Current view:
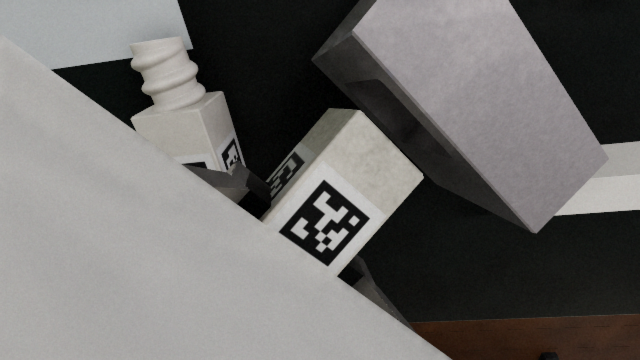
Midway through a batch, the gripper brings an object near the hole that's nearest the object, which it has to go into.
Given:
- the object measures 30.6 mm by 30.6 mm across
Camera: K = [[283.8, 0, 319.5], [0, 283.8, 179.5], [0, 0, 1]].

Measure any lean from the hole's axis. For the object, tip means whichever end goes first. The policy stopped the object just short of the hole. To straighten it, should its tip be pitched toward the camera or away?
Its tip should be pitched toward the camera.
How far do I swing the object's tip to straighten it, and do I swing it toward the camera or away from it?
3°, toward the camera
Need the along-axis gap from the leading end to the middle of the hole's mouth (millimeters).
9.1 mm
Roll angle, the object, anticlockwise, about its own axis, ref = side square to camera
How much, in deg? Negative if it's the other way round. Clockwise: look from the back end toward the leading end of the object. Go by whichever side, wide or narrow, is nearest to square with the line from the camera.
-23
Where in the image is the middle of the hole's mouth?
(392, 117)
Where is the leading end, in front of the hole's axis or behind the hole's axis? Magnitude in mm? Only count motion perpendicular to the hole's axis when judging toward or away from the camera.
behind, 0.5 mm
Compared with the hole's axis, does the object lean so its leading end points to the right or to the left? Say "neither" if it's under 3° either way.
neither
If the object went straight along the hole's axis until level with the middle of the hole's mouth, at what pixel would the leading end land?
(391, 117)
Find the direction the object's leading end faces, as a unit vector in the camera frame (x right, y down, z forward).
[0.65, -0.76, -0.04]
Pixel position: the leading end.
(373, 138)
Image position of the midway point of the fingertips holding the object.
(288, 227)
